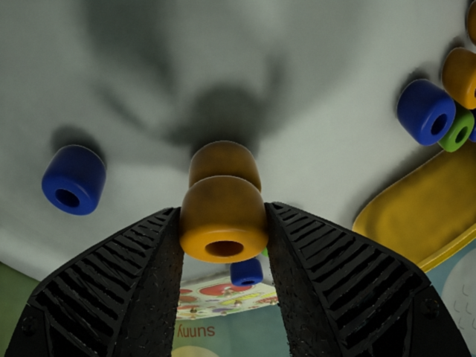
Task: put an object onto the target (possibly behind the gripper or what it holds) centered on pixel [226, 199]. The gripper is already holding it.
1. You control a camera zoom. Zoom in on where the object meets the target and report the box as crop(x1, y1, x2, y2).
crop(150, 140, 280, 270)
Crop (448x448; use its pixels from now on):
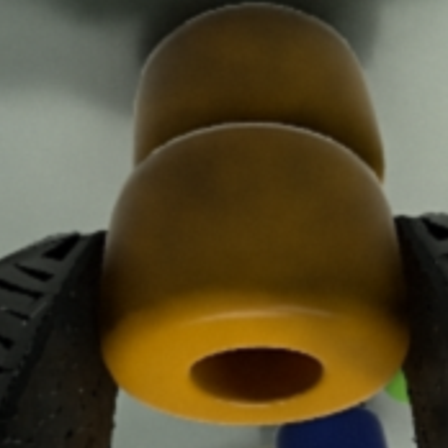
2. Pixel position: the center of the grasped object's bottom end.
[250, 205]
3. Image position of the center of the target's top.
[263, 205]
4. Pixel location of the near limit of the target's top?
[255, 120]
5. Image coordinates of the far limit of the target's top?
[269, 270]
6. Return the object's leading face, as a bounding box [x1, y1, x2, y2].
[119, 114, 380, 275]
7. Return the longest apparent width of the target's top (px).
243 px
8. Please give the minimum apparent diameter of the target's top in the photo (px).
148 px
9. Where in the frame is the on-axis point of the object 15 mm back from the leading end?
[255, 337]
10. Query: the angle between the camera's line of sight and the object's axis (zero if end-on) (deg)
52°
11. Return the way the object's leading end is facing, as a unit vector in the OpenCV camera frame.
[-0.07, -0.73, 0.68]
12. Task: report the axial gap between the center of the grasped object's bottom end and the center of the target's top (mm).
2.4 mm
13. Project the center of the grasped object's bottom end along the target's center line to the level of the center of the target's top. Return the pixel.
[248, 187]
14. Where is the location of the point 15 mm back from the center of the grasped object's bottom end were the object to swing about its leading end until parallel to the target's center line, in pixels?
[264, 336]
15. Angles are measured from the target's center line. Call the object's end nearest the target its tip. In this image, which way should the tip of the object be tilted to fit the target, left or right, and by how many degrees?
Left, 3 degrees
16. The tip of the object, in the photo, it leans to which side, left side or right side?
right
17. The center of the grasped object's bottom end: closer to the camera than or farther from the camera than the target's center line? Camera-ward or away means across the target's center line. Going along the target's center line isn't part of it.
Closer
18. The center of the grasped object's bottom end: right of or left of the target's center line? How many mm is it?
Left, 1.3 mm
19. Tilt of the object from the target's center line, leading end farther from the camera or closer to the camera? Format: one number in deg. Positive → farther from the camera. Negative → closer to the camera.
0
